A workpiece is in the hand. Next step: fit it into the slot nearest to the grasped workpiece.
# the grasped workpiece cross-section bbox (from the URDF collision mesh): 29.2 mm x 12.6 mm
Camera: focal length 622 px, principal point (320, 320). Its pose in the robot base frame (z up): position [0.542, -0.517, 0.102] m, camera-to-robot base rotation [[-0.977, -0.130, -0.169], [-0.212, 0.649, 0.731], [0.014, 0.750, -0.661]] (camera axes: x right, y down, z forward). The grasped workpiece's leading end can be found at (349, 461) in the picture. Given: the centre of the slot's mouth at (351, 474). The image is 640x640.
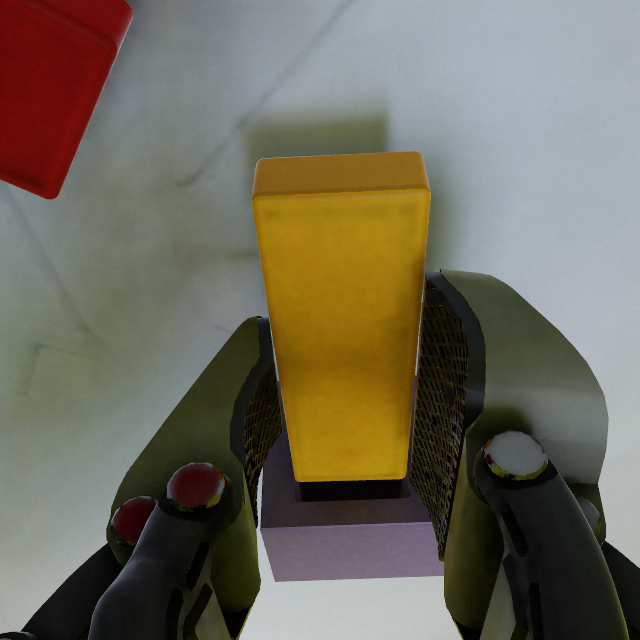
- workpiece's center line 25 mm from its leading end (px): (347, 405)
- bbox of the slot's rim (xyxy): [294, 448, 411, 502]
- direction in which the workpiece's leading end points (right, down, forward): [0.05, 0.70, 0.71]
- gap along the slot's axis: 7.8 mm
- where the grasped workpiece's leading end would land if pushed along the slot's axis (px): (349, 474)
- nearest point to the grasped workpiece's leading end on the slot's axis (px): (351, 461)
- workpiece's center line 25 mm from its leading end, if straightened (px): (348, 409)
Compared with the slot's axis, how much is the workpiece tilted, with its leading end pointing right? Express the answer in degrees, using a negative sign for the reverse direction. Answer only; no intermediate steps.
+1
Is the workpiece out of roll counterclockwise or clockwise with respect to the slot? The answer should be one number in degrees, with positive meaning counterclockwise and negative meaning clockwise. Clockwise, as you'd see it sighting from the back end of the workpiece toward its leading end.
-1
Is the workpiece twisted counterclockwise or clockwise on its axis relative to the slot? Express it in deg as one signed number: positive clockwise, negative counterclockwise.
+1
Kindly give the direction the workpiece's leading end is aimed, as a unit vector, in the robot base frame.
[-0.26, 0.96, 0.05]
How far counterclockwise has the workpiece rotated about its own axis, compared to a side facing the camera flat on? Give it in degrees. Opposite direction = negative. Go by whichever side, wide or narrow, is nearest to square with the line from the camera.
0
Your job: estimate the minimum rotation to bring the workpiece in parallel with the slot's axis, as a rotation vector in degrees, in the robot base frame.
[-3, -1, 0]
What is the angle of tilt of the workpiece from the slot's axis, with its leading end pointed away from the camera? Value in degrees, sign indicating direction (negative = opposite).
-3
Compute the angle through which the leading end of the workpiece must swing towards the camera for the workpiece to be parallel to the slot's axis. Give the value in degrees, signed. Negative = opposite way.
-3
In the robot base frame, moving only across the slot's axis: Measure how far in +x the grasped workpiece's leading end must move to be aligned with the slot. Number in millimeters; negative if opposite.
-0.4
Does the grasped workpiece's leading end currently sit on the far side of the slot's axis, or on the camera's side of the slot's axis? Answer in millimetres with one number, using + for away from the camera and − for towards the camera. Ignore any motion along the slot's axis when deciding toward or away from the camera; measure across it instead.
0.0
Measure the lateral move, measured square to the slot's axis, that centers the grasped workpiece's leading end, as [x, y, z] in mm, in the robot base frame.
[-0.4, -0.1, 0.0]
